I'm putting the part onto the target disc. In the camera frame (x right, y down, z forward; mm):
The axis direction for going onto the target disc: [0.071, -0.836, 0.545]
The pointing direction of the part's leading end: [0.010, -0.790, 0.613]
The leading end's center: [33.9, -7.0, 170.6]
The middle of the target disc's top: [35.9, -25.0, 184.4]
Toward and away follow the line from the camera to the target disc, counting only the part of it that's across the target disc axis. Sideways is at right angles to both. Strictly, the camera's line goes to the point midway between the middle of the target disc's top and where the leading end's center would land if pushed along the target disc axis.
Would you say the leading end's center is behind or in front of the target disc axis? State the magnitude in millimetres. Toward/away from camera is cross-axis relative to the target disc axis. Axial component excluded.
In front, 2 mm

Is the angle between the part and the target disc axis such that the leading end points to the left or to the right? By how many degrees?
Left, 4°

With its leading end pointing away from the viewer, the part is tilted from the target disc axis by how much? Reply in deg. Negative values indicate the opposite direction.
4
